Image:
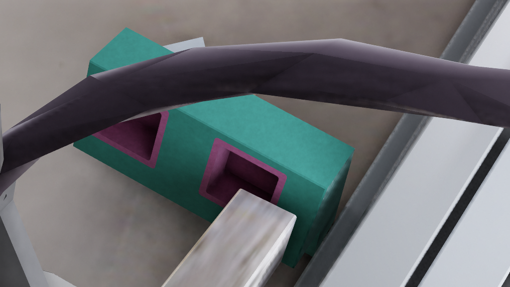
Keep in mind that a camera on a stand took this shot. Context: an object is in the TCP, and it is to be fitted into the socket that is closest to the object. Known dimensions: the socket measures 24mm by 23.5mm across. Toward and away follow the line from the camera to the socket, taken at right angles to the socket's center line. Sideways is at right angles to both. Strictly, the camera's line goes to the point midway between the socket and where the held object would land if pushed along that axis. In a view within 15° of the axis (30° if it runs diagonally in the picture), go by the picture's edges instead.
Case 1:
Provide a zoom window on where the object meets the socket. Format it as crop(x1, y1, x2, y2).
crop(170, 67, 390, 287)
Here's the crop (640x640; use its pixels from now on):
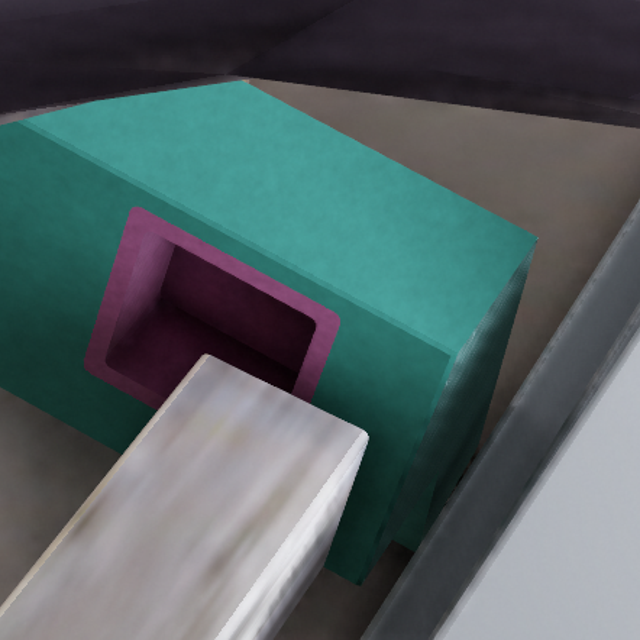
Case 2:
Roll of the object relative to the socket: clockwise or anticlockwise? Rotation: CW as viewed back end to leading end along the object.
Anticlockwise
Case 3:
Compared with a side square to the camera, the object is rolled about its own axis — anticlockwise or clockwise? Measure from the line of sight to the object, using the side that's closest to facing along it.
Anticlockwise
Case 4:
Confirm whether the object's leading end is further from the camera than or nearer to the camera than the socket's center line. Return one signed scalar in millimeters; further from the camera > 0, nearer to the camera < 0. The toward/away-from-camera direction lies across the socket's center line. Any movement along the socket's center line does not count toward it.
0.8
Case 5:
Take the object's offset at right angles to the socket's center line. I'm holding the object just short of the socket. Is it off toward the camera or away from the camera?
It's off away from the camera.
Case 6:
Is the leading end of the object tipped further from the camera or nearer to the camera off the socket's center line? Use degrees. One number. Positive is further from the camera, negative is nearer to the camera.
5.1
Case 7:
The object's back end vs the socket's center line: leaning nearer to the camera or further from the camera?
Nearer
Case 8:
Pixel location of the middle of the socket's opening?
(208, 343)
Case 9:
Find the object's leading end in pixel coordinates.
(262, 462)
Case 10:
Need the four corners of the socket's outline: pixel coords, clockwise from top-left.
(146, 228), (318, 321), (268, 455), (103, 364)
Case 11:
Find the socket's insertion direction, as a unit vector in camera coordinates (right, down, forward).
[0.44, -0.54, 0.72]
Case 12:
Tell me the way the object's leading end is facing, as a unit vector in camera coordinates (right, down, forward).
[0.40, -0.48, 0.78]
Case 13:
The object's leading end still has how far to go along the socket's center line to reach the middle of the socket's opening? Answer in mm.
9.4 mm
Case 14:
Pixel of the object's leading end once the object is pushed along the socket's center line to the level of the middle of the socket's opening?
(296, 416)
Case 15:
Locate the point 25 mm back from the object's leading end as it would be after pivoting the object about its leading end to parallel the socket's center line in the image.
(167, 592)
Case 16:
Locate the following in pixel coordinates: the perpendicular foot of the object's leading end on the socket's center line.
(172, 388)
